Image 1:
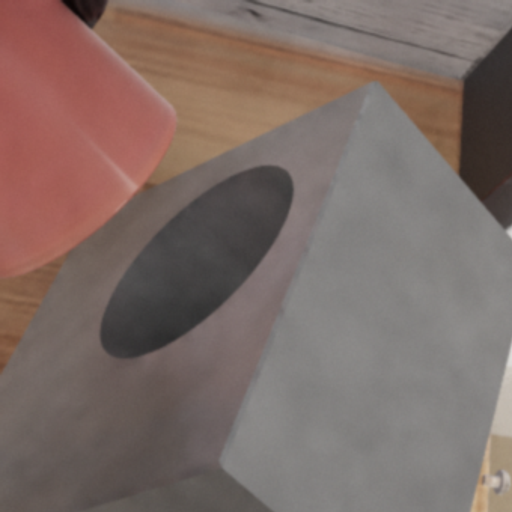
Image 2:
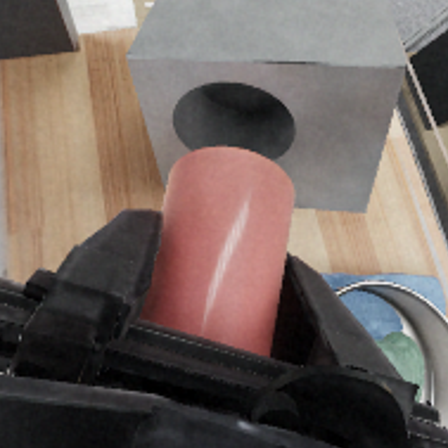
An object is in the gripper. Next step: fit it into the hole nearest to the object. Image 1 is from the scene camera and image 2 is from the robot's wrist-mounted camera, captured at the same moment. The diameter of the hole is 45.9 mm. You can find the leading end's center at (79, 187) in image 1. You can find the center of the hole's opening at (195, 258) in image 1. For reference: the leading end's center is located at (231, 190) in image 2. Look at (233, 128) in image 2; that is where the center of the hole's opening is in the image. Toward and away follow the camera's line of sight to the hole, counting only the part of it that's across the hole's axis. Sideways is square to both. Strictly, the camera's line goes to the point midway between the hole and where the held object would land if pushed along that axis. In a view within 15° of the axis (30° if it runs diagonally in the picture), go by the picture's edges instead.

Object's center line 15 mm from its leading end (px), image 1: (18, 124)
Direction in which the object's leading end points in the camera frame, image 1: [0.52, 0.66, 0.55]
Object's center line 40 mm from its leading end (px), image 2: (207, 314)
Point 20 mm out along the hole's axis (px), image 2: (225, 172)
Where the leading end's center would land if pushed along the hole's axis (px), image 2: (239, 137)
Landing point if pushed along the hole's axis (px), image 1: (172, 274)
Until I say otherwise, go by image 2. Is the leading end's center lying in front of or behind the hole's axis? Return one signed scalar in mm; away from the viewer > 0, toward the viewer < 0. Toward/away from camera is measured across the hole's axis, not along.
+4.6
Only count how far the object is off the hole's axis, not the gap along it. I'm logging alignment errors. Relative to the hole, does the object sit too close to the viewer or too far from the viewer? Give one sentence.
It sits too far from the viewer.
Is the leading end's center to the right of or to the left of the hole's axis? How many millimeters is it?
Right, 2.9 mm
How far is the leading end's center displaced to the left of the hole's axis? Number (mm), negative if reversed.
-2.9
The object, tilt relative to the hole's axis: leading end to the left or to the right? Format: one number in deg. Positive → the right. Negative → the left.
+1
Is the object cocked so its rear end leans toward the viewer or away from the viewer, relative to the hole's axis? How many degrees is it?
Toward, 4 degrees
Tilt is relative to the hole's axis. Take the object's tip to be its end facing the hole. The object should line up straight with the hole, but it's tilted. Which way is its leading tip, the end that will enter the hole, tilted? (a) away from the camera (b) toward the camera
a
